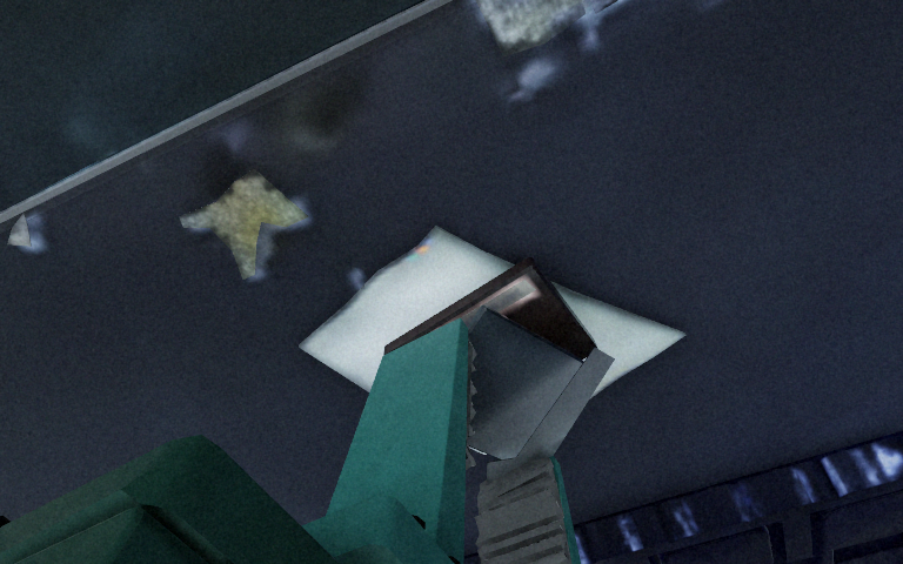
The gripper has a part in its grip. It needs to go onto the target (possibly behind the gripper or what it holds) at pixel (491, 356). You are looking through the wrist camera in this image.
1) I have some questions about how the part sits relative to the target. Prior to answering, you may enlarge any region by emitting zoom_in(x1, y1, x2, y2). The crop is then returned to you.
zoom_in(350, 164, 750, 564)
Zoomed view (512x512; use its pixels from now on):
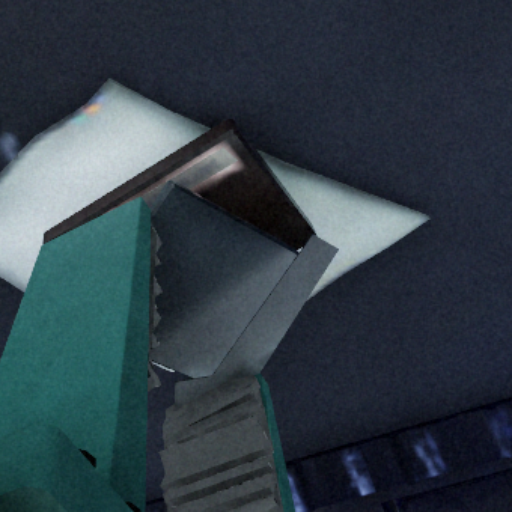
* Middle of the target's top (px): [181, 245]
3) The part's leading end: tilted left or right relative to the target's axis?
Left
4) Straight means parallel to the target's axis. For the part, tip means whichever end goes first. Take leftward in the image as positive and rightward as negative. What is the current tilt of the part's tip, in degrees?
11°
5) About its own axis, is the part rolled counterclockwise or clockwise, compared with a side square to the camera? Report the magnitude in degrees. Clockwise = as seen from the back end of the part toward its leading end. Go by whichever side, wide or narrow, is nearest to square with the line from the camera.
Counterclockwise, 30 deg
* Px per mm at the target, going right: 4.2
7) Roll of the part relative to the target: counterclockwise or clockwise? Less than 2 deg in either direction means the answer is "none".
Counterclockwise
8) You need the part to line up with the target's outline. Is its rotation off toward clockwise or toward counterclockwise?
It's off toward counterclockwise.
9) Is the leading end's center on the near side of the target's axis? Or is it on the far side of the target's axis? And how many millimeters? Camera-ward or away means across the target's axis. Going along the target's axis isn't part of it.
Near side, 0.6 mm
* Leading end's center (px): [187, 284]
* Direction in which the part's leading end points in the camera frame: [-0.20, -0.32, 0.93]
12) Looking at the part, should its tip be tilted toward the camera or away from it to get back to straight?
toward
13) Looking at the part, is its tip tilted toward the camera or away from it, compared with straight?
away
